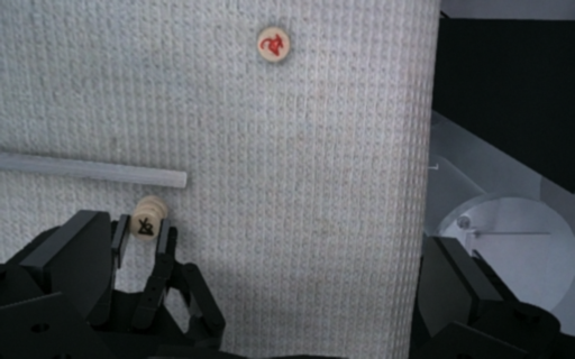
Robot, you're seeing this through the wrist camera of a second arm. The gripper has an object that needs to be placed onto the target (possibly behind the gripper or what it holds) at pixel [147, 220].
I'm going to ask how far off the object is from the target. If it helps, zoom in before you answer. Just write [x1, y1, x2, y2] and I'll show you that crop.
[90, 150, 210, 270]
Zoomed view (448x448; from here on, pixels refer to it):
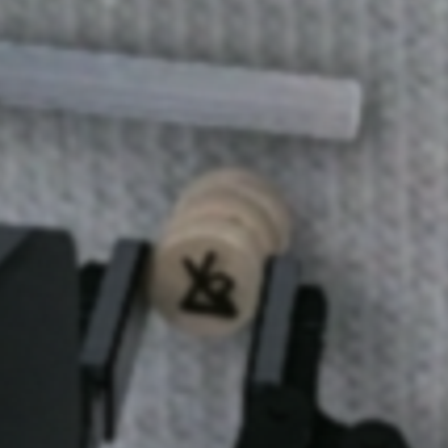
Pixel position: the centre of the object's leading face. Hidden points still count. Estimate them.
(212, 266)
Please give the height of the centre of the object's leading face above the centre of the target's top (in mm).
2.3
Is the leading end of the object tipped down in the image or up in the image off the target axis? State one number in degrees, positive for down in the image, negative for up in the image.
-1
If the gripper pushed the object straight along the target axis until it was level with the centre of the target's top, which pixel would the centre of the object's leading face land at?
(214, 262)
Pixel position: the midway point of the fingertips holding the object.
(203, 301)
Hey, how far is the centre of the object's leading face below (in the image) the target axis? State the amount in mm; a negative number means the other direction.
0.3
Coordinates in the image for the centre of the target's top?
(215, 260)
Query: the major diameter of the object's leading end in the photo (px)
116
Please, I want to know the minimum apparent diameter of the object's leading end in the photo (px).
104
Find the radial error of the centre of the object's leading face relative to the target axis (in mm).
0.3
